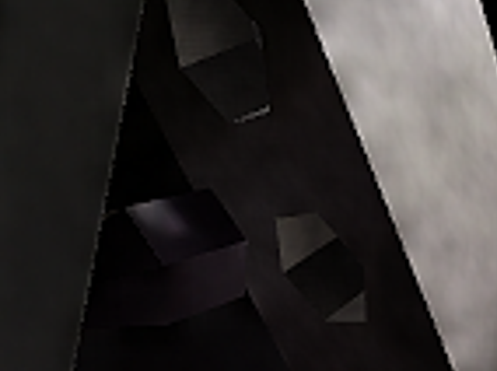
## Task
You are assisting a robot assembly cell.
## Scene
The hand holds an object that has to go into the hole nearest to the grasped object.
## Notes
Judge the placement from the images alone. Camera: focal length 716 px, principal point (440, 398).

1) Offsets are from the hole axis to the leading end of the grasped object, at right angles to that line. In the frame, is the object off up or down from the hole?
up
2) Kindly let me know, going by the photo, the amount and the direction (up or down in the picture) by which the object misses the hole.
Up, 8.0 mm
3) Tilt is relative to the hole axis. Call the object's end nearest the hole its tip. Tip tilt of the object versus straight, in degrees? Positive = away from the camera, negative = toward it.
+6°
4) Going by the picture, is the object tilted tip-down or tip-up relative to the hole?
tip-down
